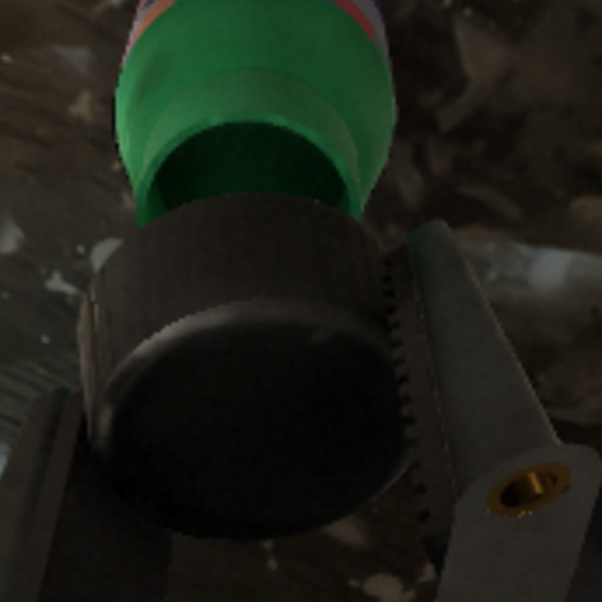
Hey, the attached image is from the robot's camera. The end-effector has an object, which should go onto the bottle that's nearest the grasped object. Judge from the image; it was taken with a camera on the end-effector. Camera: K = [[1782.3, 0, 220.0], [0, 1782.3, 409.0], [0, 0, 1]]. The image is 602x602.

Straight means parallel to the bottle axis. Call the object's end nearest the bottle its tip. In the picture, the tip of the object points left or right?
left
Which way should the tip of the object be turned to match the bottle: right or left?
Right
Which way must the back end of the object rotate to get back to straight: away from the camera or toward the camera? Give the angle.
Toward the camera, 16°
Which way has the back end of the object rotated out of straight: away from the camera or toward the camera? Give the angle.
Away from the camera, 16°
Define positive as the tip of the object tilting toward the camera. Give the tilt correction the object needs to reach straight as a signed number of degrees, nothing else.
-16
